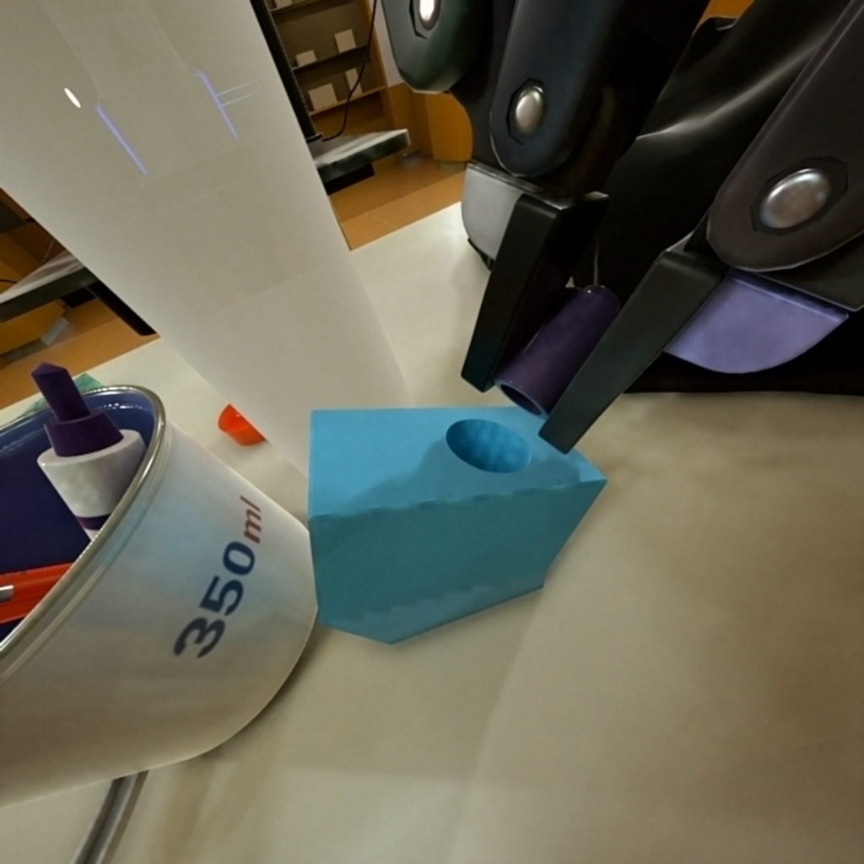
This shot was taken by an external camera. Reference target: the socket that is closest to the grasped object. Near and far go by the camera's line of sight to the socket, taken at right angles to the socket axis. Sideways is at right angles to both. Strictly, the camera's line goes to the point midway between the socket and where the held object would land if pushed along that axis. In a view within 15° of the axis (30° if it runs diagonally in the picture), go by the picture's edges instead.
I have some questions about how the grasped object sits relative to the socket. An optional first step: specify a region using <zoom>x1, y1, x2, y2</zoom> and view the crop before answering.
<zoom>350, 290, 640, 580</zoom>
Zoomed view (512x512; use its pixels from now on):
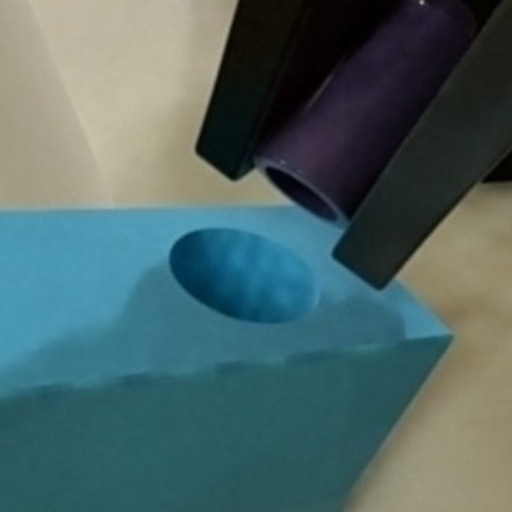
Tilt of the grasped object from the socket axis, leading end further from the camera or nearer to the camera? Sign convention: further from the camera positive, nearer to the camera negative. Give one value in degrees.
-37
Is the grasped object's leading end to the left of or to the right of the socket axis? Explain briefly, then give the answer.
Leading end at x=300, y=194, socket at x=243, y=270
Gap along the axis ≈ 13.2 mm
Pushed straight in, it lands at x=269, y=275
Its miss has a component of 26.2 px to the right
Scale that way ≈ 7.23 px/mm
Offset = 26.2 / 7.23 = 3.6 mm
Answer: right
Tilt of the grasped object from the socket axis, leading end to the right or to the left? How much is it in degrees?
left, 19°
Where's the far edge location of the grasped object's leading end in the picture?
x=284, y=197
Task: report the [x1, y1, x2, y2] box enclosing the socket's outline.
[168, 227, 319, 323]
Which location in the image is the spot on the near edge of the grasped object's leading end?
x=320, y=190
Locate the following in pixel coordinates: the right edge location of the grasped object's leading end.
x=351, y=231
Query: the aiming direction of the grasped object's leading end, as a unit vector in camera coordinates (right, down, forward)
[-0.62, 0.78, 0.04]
